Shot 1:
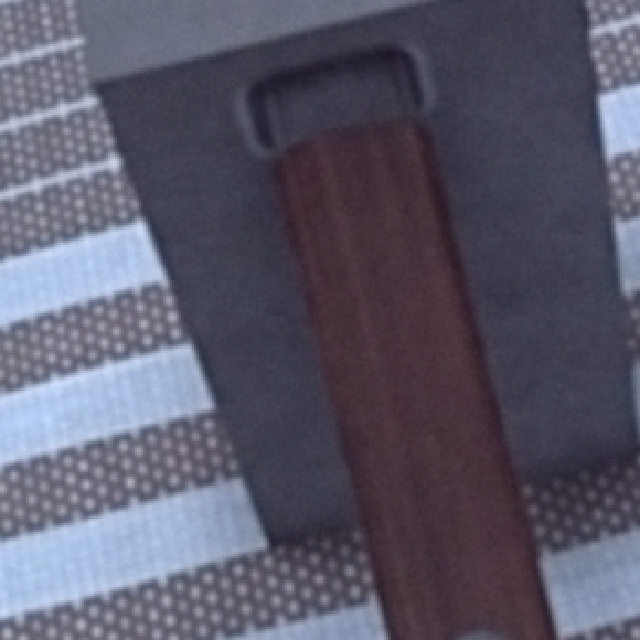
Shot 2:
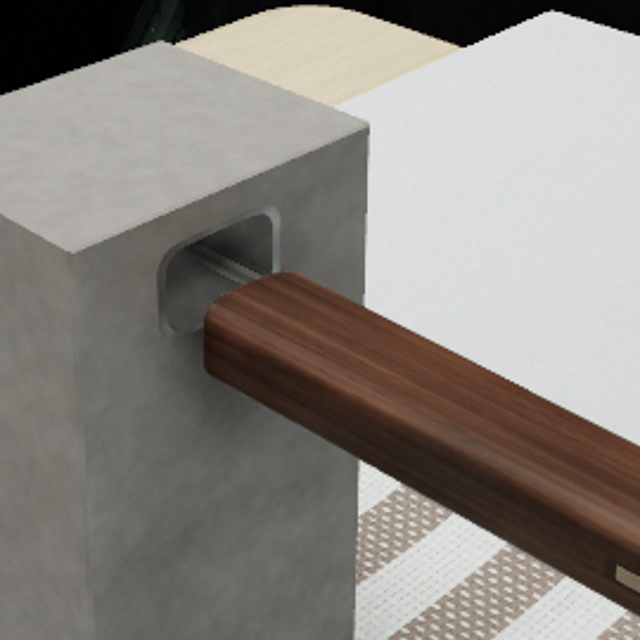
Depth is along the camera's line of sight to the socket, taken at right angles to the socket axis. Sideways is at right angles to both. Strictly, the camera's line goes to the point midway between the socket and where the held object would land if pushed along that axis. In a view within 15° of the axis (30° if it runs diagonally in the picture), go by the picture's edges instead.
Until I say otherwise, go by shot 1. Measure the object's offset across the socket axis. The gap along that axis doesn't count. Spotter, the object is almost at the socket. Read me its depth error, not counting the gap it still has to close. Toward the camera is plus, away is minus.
-5.1 mm
